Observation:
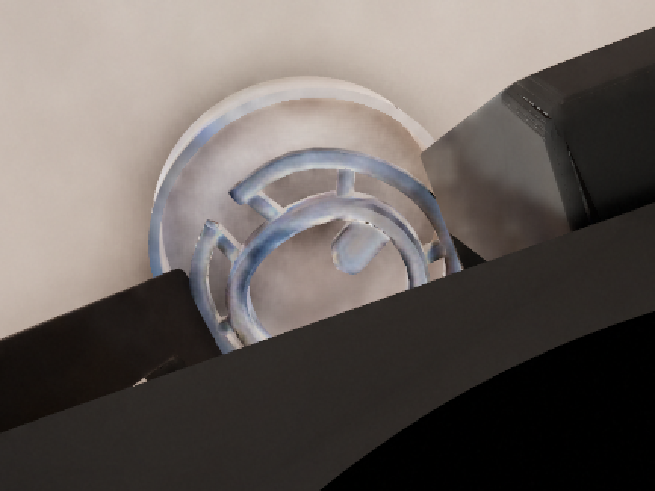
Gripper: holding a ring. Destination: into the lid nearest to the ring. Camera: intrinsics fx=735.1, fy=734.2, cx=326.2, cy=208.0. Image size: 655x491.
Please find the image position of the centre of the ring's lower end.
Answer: [322, 280]
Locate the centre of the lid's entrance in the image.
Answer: [311, 243]
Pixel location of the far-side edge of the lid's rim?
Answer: [356, 357]
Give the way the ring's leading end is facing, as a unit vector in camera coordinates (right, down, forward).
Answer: [-0.01, -0.39, 0.92]
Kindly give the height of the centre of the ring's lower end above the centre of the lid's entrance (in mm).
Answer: 7.2 mm
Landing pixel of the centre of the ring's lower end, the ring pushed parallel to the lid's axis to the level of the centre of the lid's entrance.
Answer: [313, 257]
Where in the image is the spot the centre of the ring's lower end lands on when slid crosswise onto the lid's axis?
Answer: [320, 265]
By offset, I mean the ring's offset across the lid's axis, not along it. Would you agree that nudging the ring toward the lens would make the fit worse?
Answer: No
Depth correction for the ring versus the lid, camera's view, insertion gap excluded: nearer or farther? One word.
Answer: nearer
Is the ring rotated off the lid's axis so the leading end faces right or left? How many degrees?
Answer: right, 10°
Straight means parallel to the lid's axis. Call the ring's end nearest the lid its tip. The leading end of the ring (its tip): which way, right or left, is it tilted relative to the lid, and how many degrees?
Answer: Right, 10°
